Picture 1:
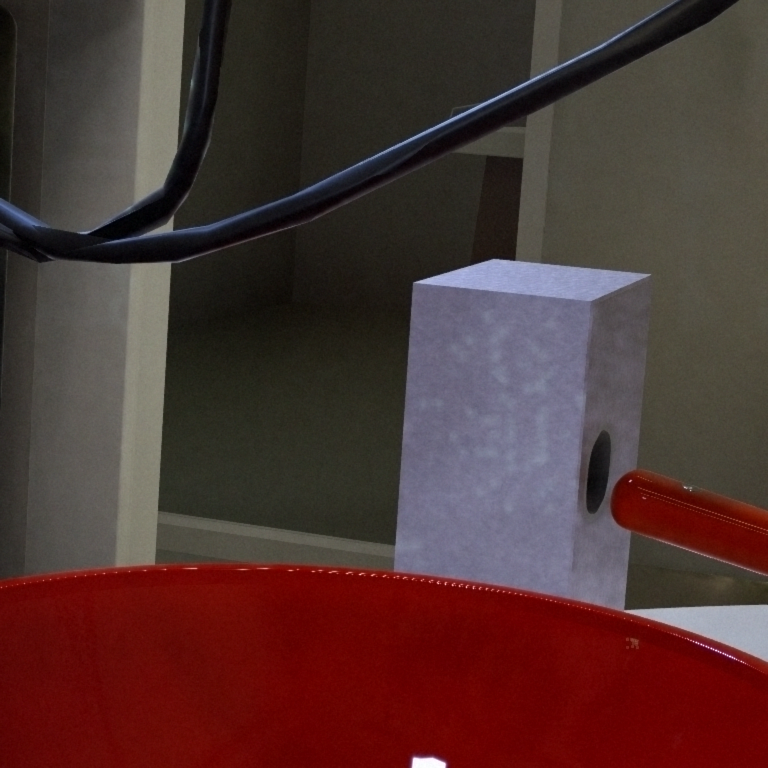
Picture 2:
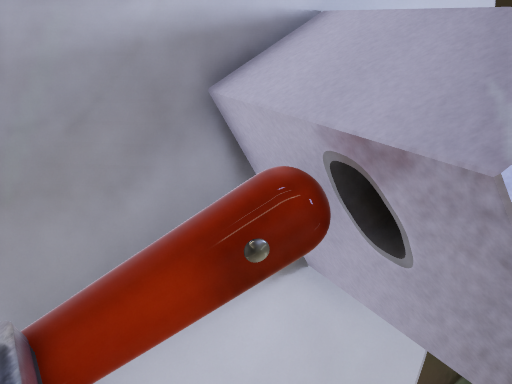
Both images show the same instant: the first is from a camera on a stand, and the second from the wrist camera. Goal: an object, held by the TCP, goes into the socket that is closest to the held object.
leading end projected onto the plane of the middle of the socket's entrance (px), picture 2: (343, 172)
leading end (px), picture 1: (612, 491)
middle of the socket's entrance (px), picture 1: (598, 472)
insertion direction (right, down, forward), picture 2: [0.79, -0.58, 0.21]
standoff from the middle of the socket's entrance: 5 mm

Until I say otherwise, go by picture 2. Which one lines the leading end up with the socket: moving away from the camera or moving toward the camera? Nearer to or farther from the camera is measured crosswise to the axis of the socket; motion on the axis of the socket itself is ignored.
away
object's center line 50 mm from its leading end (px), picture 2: (99, 328)
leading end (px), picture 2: (322, 188)
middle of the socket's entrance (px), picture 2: (366, 210)

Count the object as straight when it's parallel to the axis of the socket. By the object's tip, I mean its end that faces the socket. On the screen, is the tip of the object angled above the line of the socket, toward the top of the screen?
No

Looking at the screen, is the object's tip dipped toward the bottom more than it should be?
Yes

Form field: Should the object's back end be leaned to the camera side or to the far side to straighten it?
The back end should be leaned 11° to the camera side.
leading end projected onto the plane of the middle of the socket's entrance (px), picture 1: (589, 488)
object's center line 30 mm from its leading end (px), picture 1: (740, 535)

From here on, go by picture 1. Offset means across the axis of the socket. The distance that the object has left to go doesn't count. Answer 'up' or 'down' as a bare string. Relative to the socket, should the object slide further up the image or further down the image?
up

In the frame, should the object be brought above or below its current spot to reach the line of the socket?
Above
